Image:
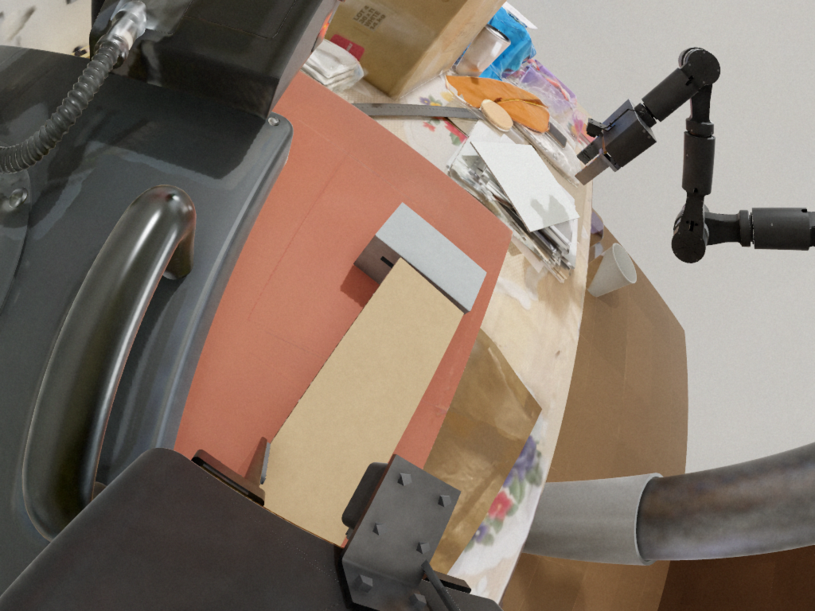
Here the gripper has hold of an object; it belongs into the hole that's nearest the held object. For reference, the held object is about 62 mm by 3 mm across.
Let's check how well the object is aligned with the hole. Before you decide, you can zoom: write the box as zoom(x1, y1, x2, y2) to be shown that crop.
zoom(120, 170, 560, 610)
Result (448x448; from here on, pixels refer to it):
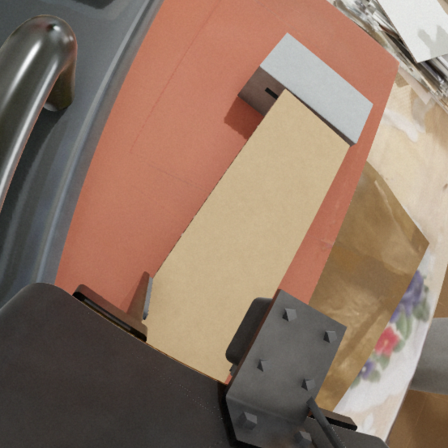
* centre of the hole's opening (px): (298, 115)
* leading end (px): (317, 118)
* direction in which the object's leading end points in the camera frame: [0.44, -0.70, 0.56]
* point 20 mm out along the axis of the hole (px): (287, 133)
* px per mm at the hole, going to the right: 1.3
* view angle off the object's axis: 51°
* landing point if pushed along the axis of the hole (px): (323, 108)
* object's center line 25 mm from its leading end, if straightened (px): (303, 144)
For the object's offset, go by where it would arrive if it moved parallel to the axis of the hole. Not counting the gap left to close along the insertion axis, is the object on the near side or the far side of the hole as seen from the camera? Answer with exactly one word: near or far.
near
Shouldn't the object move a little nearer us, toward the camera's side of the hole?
No
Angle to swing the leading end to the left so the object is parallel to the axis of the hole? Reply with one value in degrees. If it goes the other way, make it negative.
1
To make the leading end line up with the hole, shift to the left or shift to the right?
left
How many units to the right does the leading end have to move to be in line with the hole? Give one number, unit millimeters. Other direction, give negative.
-13.1
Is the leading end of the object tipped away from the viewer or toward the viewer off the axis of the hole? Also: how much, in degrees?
1° toward
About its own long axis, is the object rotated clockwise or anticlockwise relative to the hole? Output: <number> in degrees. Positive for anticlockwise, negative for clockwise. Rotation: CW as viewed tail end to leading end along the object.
-3
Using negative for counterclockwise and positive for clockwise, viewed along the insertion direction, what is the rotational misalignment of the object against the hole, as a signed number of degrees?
+3°
